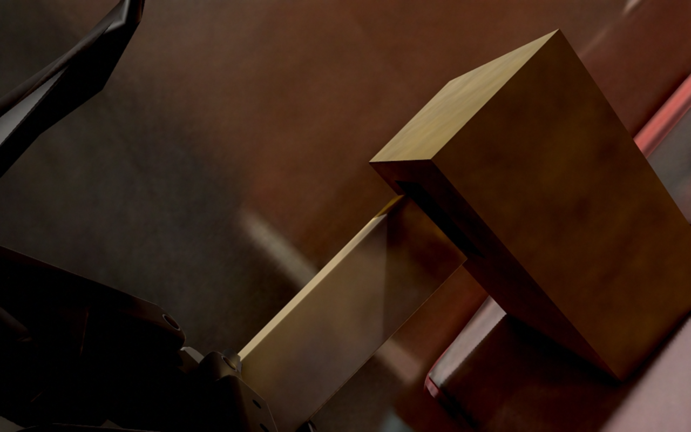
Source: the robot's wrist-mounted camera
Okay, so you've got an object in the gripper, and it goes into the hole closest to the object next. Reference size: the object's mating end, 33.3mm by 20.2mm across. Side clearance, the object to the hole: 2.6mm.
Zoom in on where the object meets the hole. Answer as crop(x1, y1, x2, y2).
crop(230, 82, 580, 432)
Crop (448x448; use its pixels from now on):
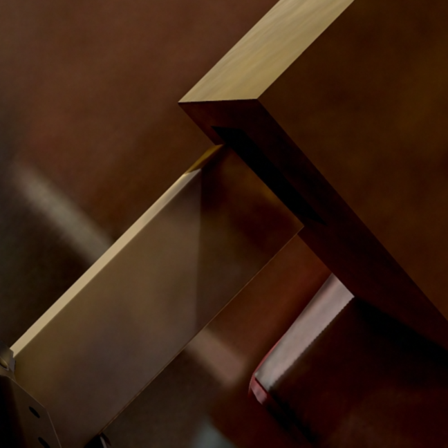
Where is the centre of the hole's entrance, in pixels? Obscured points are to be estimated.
(266, 173)
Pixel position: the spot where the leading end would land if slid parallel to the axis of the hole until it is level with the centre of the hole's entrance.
(263, 175)
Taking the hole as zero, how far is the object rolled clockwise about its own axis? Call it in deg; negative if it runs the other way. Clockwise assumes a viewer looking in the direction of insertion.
-10
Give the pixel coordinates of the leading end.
(255, 183)
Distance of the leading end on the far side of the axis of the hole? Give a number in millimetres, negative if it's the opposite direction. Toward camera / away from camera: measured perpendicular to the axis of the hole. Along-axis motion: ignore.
4.4
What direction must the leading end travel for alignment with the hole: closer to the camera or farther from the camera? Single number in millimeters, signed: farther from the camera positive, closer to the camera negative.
-4.4
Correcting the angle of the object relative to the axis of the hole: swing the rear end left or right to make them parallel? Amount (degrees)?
1° right
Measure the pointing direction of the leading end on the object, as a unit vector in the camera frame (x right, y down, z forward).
[0.71, -0.70, 0.04]
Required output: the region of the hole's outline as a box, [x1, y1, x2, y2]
[210, 125, 329, 227]
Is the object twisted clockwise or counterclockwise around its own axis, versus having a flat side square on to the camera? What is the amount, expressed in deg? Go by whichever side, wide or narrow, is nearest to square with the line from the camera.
14° clockwise
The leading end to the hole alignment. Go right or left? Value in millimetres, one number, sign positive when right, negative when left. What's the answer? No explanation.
0.2
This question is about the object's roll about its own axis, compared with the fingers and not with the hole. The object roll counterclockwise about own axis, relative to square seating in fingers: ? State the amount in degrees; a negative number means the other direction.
0
